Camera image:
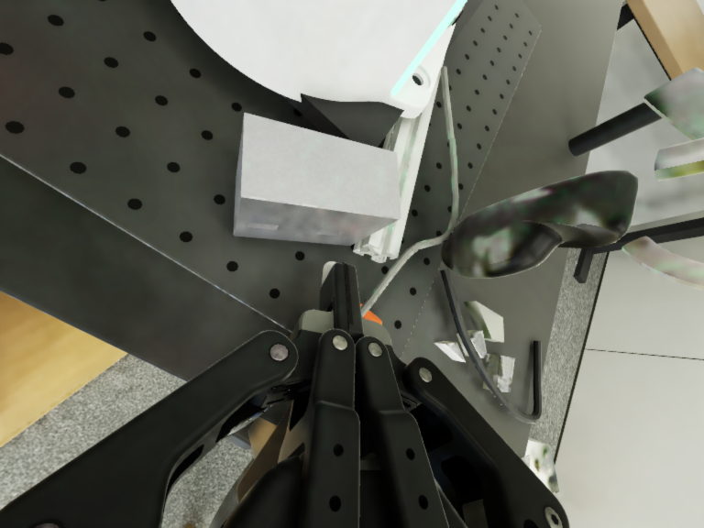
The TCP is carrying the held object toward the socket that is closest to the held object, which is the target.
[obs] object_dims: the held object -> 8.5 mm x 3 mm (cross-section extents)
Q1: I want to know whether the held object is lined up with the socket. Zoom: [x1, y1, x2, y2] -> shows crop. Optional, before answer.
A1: [270, 190, 370, 290]
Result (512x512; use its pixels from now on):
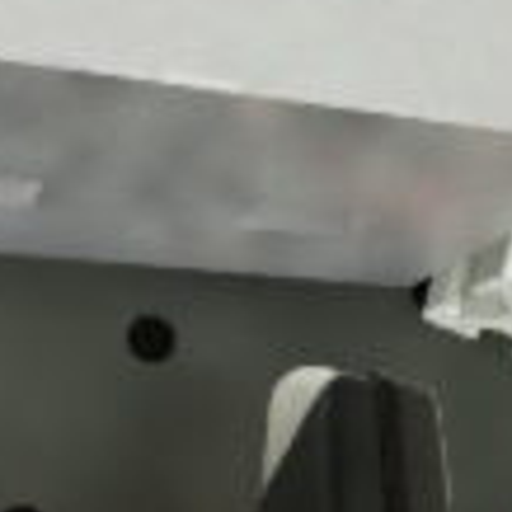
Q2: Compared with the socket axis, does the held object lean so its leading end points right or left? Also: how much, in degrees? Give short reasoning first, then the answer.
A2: Leading end at [318, 372]
10 mm back along its center line: [309, 470]
If it were straight, that would be at [320, 473]
The difference has a component of 11.3 px left
At about 10.33 px/mm, that's 11.3 / 10.33 = 1.1 mm
Its back end leans asin(1.1 / 10) = 6° that way, so its leading end points right
Answer: right, 6 deg
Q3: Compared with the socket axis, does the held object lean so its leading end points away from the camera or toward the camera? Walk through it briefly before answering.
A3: If it were straight, the held object would be seen about 80° from end-on
It's seen about 71° from end-on
Its back end leans 80 - 71 = 9° toward the camera, so its leading end points away from the camera
Answer: away
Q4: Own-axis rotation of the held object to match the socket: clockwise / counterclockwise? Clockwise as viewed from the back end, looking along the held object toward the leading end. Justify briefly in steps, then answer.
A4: Across its leading end, its midline runs from [284, 370] to [352, 375]
Matched to the socket, that would run from [286, 365] to [349, 379]
So it's rolled about 23° counterclockwise
Answer: clockwise
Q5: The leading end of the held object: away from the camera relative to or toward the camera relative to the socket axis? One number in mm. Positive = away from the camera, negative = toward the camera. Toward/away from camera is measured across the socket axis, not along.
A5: -0.7
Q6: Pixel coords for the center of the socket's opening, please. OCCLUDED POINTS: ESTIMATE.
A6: [305, 222]
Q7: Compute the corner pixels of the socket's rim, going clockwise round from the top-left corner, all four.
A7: [232, 226], [256, 206], [378, 219], [350, 238]
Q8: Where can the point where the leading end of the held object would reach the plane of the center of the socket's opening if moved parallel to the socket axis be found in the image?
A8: [315, 220]
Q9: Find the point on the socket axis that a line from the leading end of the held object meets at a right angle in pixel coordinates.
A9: [308, 374]
